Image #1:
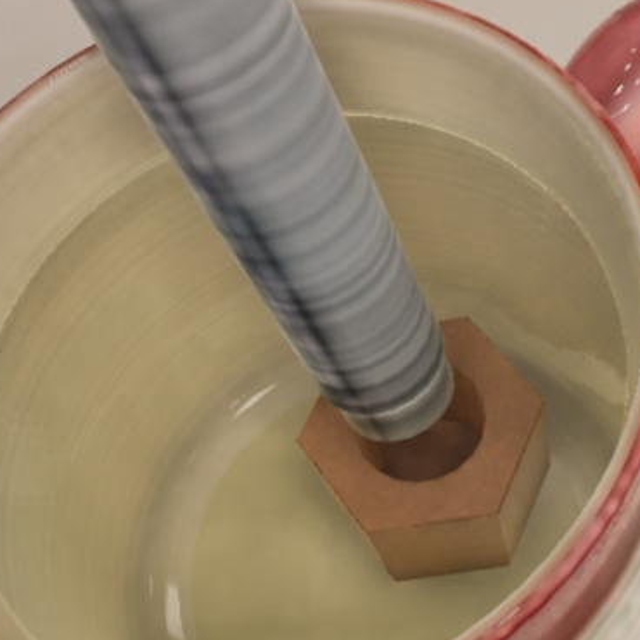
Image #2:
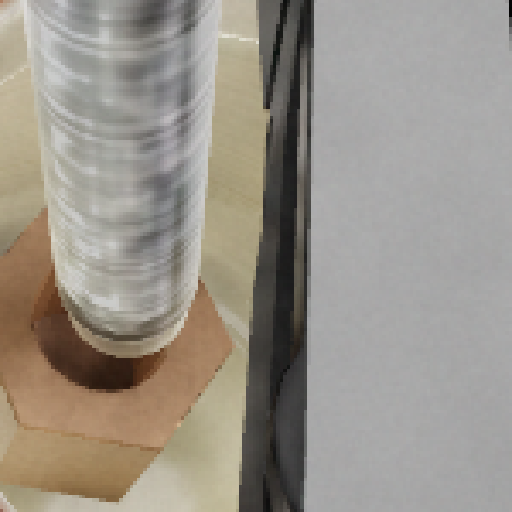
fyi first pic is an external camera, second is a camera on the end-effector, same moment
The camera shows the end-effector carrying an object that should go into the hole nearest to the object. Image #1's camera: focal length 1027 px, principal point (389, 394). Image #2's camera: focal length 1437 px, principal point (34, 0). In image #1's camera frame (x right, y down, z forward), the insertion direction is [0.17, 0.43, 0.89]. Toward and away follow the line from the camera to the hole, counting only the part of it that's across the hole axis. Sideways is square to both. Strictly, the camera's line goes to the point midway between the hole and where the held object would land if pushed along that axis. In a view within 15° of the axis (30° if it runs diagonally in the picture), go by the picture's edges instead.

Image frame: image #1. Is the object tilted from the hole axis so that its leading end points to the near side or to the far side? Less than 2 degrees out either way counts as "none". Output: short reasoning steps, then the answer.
If it were straight, the object would be seen about 27° from end-on
It's seen about 39° from end-on
Its rear end leans 39 - 27 = 12° to the far side, so its leading end points to the near side
Answer: Near side
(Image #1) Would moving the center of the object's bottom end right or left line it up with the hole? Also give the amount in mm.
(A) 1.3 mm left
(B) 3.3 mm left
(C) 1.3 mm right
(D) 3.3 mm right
C
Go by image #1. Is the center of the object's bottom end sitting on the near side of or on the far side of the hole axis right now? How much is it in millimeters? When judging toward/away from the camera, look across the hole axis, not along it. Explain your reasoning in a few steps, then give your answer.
Image #1: leading end at (402, 399), hole at (418, 419)
Image #2: leading end at (127, 303), hole at (102, 320)
Let g be the gap along the axis, d the offset away from image #1's camera, and s the offset to the right in image #1
s ≈ -1.3 mm
In image #1 it looks 3.3 mm out along the axis: 0.43 g + 0.9 d + 0.01 s = 3.3
In image #2 it looks 1.7 mm across the axis (right is positive): -1.0 d - 0.07 s = 1.7
Solving: g = 11.1 mm, d = -1.6 mm
Answer: 1.6 mm to the near side
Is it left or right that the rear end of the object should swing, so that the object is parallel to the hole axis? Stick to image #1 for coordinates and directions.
Right
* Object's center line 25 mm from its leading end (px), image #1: (338, 283)
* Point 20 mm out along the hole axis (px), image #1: (397, 357)
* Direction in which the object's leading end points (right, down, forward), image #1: [0.31, 0.56, 0.77]
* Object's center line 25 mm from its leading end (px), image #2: (125, 220)
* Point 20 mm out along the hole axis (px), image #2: (136, 262)
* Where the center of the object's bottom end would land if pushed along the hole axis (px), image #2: (109, 333)
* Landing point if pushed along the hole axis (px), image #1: (413, 431)
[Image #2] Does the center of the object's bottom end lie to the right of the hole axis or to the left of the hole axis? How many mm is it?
1.7 mm right
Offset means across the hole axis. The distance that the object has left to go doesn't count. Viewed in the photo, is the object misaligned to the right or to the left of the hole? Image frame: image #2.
Right
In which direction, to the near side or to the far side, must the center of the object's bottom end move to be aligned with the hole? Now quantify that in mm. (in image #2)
1.2 mm to the far side
